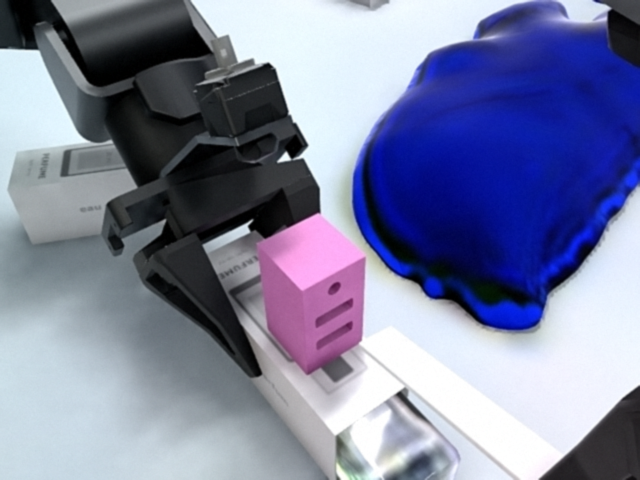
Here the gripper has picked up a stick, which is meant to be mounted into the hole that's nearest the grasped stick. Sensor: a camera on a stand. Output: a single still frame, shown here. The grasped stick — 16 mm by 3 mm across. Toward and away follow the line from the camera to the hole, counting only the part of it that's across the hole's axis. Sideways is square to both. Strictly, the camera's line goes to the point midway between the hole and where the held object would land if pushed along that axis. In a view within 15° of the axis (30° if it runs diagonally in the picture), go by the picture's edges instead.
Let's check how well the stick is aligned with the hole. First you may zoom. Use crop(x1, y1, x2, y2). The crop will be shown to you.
crop(280, 230, 530, 480)
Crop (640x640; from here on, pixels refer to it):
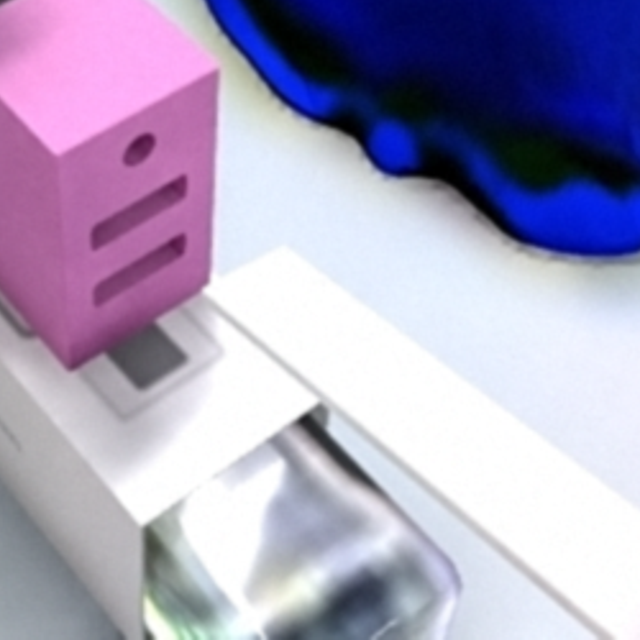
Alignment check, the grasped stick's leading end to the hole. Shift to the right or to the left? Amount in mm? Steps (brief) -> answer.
Leading end at (243, 273), hole at (139, 212)
Gap along the axis ≈ 19.9 mm
Pushed straight in, it lands at (164, 194)
Its miss has a component of 30.1 px to the right
Scale that way ≈ 6.22 px/mm
Offset = 30.1 / 6.22 = 4.8 mm
=> 4.8 mm left
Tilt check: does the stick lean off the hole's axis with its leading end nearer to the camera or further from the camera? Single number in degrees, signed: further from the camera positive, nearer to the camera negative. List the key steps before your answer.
If it were straight, the stick would be seen about 63° from end-on
It's seen about 46° from end-on
Its rear end leans 63 - 46 = 17° nearer to the camera, so its leading end points further from the camera
=> 17
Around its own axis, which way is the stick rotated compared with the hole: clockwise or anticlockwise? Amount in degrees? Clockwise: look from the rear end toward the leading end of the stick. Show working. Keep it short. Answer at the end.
Across its leading end, its midline runs from (200, 296) to (285, 251)
Matched to the hole, that would run from (201, 297) to (285, 250)
So it's rolled about 1° clockwise
=> 1° clockwise
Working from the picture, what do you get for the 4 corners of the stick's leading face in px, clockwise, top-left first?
(199, 288), (284, 244), (286, 259), (202, 303)
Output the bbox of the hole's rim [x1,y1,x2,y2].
[90, 171, 187, 253]
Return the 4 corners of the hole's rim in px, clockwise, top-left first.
(90, 227), (187, 171), (187, 197), (91, 253)
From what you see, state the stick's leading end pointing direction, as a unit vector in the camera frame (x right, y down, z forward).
[-0.50, -0.33, 0.80]
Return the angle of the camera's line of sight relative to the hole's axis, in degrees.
59
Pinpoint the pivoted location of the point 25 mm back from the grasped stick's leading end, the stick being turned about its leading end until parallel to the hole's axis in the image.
(354, 384)
